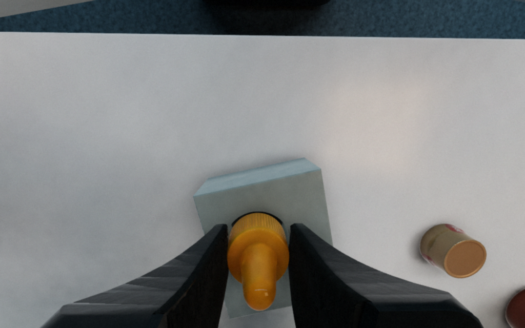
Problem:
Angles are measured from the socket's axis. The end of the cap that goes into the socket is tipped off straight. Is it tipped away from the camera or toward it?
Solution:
away

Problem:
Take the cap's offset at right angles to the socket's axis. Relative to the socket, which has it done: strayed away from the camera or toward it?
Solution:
toward

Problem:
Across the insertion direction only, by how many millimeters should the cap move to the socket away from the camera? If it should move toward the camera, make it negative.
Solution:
+3.6 mm
